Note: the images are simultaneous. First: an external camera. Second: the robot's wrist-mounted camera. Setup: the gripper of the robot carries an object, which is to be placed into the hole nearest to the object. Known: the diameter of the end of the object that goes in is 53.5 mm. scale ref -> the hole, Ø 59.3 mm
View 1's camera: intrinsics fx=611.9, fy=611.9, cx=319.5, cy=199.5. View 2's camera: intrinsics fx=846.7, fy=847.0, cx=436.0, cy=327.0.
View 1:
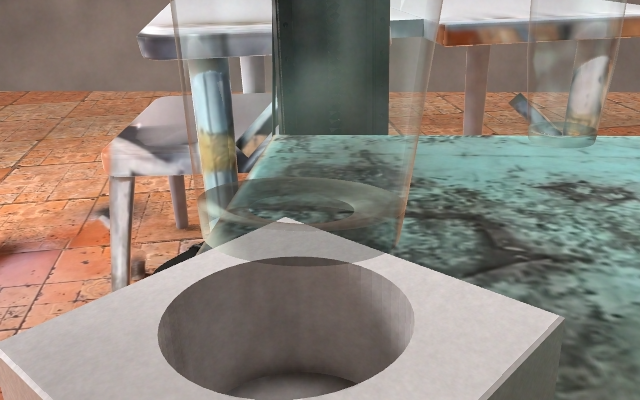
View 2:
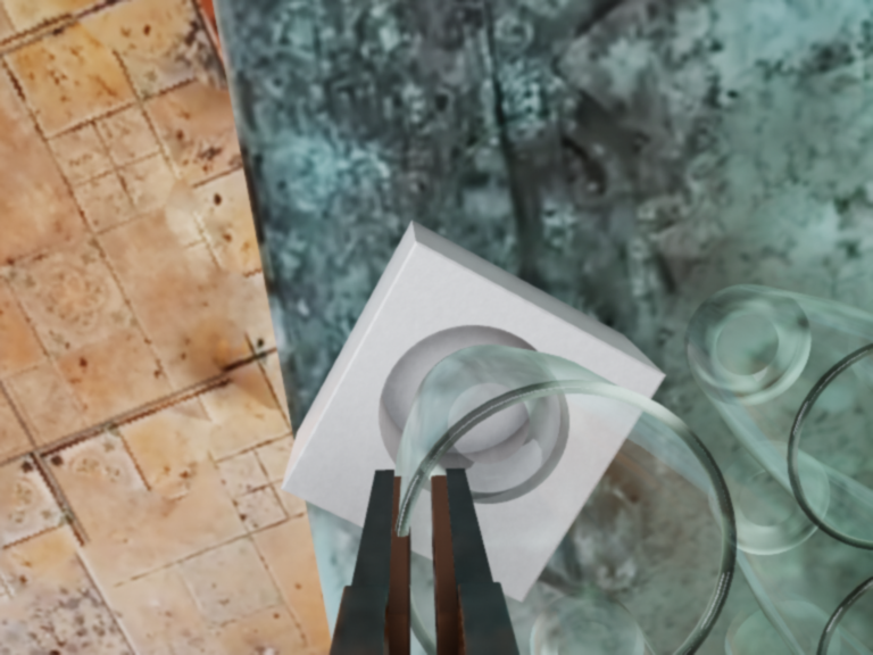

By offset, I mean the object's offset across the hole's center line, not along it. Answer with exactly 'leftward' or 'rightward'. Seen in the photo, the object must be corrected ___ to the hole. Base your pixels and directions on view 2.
leftward
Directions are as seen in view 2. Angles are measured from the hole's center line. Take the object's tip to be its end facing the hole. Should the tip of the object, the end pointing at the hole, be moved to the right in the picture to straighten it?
Yes
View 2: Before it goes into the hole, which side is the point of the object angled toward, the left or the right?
It's angled toward the left.
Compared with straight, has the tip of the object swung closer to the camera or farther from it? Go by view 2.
farther
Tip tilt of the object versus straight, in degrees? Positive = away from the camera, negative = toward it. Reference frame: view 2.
+7°
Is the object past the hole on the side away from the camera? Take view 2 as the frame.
No
